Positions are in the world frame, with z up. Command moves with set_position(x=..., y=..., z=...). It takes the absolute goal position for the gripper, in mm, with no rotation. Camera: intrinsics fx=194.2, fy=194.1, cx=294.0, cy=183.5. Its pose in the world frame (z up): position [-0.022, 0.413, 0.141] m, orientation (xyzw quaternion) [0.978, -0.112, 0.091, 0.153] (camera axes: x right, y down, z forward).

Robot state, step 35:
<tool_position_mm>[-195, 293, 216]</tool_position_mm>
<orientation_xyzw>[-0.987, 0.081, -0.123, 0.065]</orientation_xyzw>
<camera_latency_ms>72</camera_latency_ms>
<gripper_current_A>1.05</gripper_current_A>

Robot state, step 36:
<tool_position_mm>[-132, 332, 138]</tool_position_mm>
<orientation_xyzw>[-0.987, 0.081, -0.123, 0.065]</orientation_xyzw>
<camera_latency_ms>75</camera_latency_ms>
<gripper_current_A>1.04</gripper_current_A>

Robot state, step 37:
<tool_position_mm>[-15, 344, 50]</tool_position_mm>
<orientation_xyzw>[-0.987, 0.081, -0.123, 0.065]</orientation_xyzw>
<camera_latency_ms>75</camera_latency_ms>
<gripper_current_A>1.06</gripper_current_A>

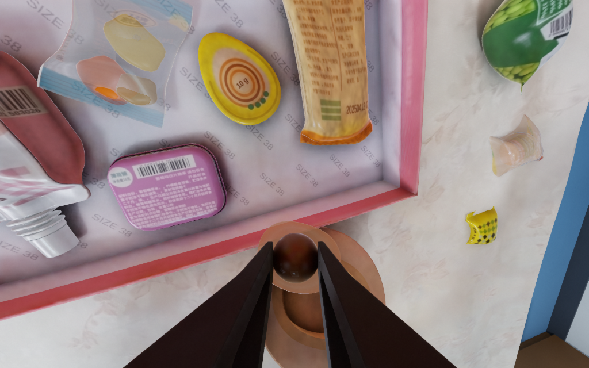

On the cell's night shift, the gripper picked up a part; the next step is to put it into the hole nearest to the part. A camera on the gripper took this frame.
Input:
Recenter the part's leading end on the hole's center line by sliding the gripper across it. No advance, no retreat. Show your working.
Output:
Now at [-15, 344, 50]
Move by [10, -23, 16]
x: -15 + 10 = -5
y: 344 - 23 = 321
z: 50 + 16 = 66
Final answer: set_position(x=-5, y=321, z=66)
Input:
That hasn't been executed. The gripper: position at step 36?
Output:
[-132, 332, 138]
